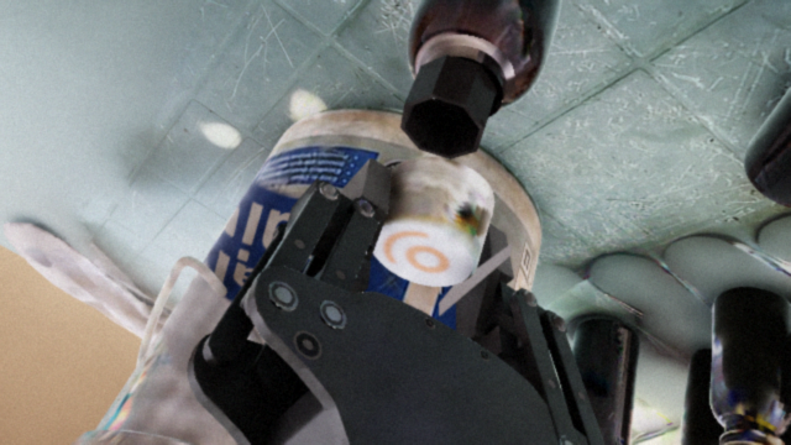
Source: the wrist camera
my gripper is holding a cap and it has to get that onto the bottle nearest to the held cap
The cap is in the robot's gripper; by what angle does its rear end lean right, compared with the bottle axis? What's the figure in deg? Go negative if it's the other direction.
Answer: 1.8

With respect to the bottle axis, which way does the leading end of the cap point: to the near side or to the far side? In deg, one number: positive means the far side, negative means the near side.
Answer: 0.5

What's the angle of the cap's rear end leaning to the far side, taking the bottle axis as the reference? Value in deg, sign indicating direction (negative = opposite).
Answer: -0.5

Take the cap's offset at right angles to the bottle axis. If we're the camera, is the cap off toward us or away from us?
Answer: away from us

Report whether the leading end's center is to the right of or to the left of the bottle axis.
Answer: right

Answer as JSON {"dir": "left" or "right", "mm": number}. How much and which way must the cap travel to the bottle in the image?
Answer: {"dir": "left", "mm": 6.0}

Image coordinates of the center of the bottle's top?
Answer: (441, 128)

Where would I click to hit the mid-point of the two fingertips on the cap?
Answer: (423, 217)

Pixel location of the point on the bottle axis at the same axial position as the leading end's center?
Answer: (420, 185)

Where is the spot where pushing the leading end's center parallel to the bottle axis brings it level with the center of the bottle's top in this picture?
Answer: (459, 137)
